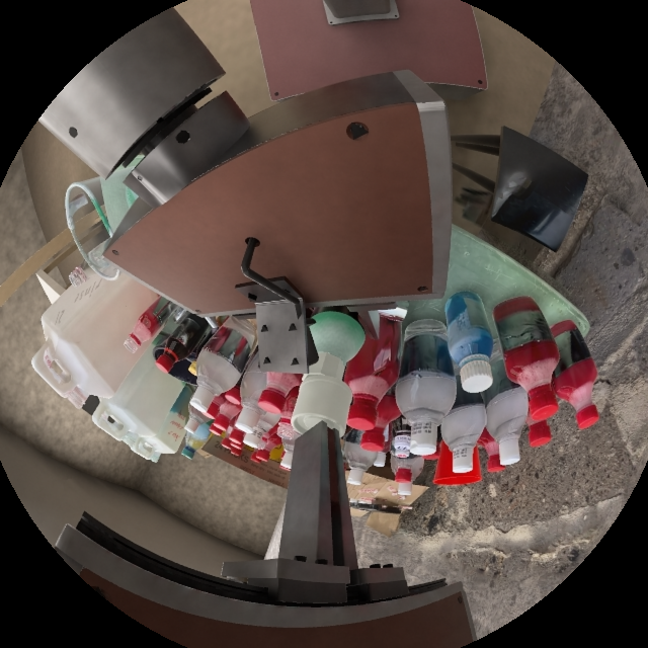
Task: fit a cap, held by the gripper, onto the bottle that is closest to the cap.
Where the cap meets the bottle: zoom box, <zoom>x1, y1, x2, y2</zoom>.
<zoom>280, 340, 390, 450</zoom>
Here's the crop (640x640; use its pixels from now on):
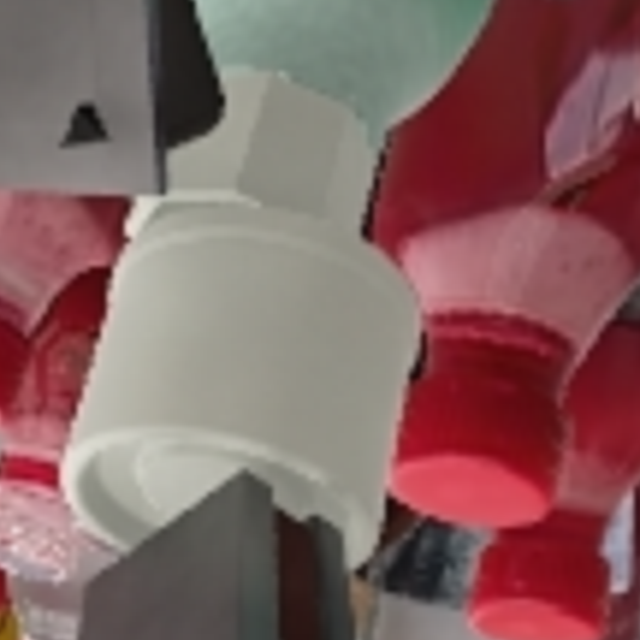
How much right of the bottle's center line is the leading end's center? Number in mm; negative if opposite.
4.9
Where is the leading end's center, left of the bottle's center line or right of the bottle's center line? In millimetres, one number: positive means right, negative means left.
4.9
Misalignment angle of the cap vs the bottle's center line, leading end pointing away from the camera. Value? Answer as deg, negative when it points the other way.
8
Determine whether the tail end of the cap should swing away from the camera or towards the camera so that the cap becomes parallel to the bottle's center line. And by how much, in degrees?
Away, 8°
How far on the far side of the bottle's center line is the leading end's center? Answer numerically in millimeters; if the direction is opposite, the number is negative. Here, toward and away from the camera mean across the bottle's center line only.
-12.3
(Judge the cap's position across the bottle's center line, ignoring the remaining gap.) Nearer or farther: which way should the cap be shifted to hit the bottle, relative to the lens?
Farther
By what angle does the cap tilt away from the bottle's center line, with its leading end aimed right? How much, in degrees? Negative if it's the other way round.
-2
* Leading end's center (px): (269, 297)
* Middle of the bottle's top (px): (234, 255)
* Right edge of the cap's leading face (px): (417, 335)
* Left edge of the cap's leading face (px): (120, 257)
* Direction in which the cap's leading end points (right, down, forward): [0.19, -0.59, 0.79]
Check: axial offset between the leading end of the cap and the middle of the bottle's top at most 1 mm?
No
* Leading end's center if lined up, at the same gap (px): (208, 335)
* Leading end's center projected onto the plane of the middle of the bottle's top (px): (294, 212)
